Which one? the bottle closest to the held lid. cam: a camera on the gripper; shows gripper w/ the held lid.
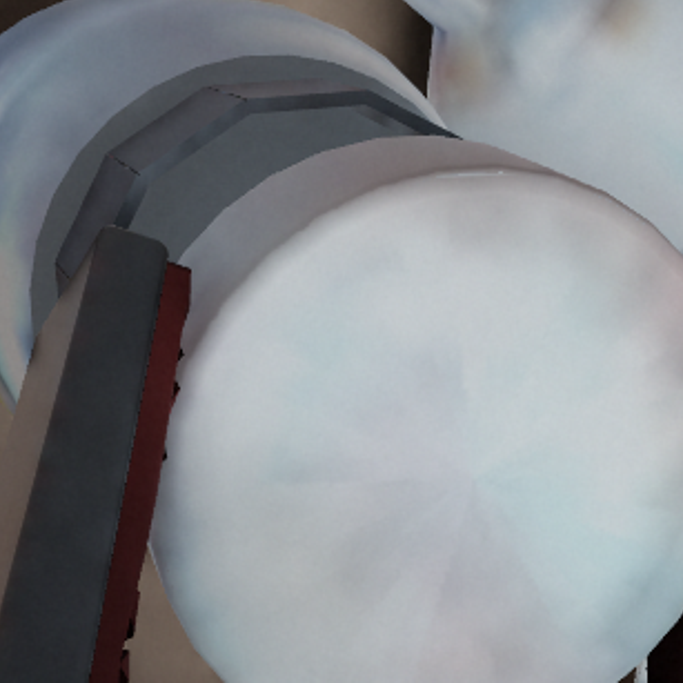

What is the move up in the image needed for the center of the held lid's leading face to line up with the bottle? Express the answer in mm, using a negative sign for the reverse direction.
6
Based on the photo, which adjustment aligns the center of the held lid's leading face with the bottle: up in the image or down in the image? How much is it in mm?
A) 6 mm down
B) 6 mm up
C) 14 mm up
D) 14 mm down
B
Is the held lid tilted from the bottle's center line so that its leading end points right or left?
Right
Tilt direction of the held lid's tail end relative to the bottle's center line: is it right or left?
Left
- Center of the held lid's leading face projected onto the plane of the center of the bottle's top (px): [373, 384]
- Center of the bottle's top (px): [322, 324]
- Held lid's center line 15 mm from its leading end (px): [454, 458]
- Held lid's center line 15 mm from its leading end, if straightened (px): [463, 451]
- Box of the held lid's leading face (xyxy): [120, 133, 651, 662]
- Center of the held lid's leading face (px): [403, 406]
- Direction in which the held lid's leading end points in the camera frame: [-0.37, -0.22, 0.90]
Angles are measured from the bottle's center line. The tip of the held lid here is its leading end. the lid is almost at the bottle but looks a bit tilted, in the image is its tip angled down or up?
its tip is angled up.
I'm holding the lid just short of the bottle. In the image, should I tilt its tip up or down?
Down
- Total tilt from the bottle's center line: 4 deg
